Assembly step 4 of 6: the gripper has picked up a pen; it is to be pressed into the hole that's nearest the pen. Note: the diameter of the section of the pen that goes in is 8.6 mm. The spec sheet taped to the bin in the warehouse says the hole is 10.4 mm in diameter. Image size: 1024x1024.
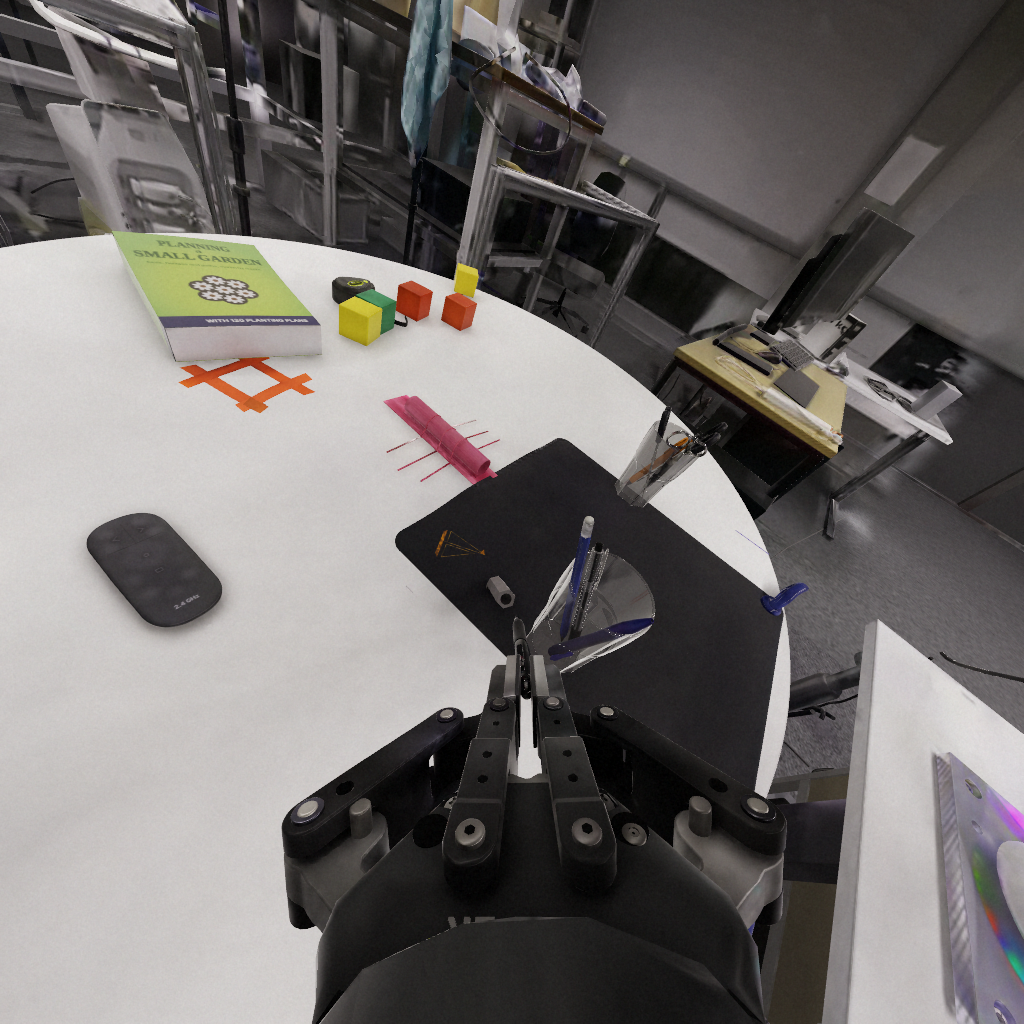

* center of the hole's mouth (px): (506, 599)
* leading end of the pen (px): (517, 615)
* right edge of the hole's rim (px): (511, 598)
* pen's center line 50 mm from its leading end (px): (519, 635)
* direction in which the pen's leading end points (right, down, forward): [-0.02, 0.01, 1.00]
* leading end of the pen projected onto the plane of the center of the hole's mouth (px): (507, 601)
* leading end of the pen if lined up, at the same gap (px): (515, 612)

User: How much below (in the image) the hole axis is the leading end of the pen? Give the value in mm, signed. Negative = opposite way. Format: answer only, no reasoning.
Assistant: 2.5

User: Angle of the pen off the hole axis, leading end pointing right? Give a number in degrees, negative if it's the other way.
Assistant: 11

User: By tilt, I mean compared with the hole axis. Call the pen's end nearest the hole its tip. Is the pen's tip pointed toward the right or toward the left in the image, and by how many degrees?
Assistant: Toward the right, 11°

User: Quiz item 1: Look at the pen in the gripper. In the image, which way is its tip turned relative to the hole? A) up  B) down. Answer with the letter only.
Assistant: B
